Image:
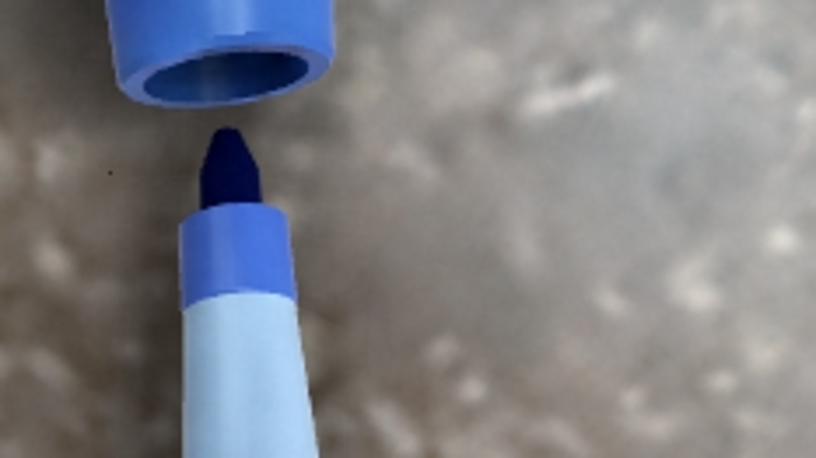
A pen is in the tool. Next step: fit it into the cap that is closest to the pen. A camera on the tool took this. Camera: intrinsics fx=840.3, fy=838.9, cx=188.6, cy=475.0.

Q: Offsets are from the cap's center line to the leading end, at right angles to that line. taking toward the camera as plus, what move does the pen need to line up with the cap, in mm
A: +1.8 mm
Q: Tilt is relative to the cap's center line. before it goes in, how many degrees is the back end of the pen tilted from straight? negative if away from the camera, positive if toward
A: +16°
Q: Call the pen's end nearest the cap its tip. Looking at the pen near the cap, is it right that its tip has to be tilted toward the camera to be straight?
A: Yes
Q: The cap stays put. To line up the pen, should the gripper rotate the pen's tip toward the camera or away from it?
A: Rotate the tip 16° toward the camera.
